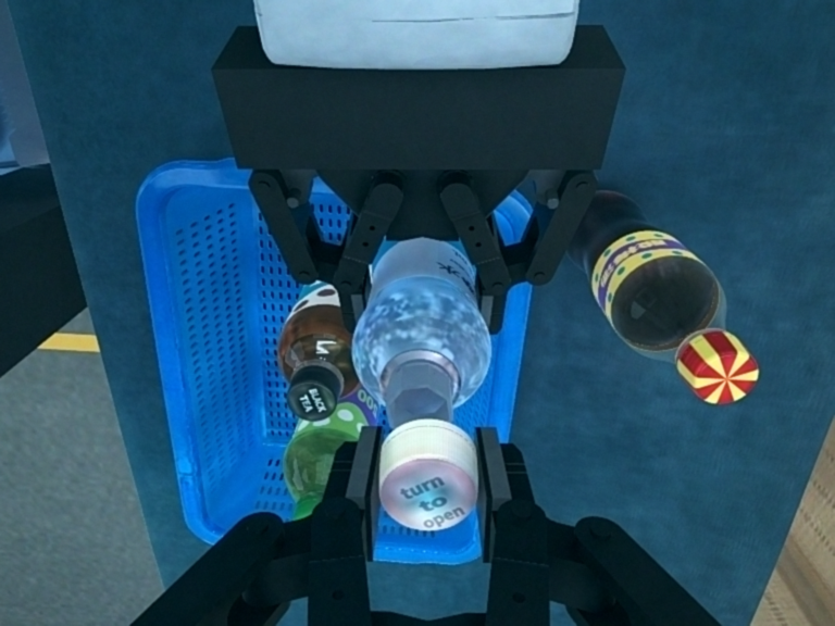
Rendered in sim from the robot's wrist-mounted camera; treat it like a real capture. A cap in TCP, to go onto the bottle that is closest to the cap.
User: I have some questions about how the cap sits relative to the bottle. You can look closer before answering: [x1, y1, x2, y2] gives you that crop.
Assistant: [330, 340, 550, 560]
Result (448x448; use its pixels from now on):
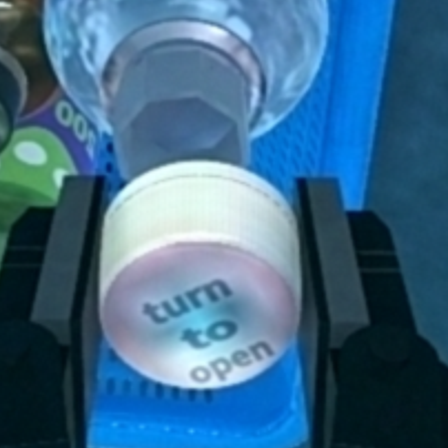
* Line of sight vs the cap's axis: 40°
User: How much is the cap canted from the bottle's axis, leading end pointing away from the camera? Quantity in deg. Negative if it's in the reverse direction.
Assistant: 0
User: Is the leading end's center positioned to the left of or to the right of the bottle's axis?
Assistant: Right
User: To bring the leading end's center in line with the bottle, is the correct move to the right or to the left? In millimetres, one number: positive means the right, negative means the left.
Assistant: -3.3
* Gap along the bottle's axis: 29.1 mm
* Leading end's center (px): (200, 241)
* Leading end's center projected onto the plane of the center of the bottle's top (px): (200, 132)
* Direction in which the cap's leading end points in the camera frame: [0.02, -0.44, 0.90]
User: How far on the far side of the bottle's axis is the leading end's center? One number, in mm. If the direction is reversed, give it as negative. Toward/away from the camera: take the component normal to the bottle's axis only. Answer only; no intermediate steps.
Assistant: -3.5
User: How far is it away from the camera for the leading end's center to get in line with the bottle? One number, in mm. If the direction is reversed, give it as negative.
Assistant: 3.5
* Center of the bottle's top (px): (181, 147)
